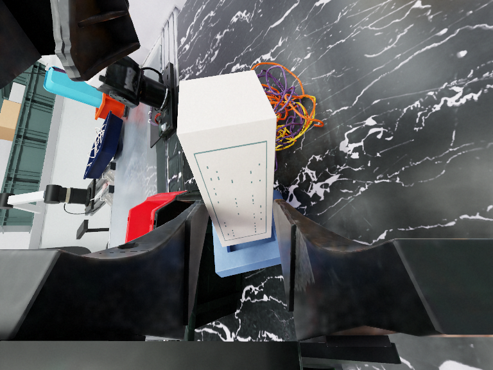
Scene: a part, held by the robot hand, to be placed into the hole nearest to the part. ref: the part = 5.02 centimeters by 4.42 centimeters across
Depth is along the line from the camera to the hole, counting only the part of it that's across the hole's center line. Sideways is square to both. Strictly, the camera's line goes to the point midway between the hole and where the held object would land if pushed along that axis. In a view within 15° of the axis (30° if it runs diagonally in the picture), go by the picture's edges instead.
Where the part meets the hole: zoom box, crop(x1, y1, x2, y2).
crop(100, 50, 380, 330)
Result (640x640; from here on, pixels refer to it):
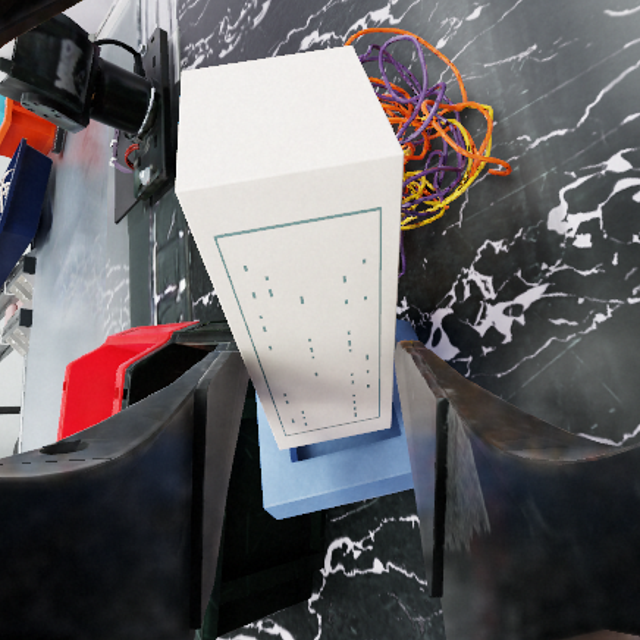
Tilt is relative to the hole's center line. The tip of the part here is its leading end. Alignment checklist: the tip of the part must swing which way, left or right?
right
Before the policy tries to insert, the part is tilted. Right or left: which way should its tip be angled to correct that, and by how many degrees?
Right, 8 degrees
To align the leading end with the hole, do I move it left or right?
Right
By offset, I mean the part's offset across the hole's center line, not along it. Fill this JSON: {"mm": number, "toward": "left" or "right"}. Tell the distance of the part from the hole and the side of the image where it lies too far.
{"mm": 2, "toward": "left"}
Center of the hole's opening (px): (335, 393)
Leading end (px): (324, 383)
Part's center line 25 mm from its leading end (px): (319, 350)
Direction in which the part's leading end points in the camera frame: [0.07, 0.63, 0.78]
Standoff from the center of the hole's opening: 12 mm
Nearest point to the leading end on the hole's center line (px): (329, 379)
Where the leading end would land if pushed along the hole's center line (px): (331, 397)
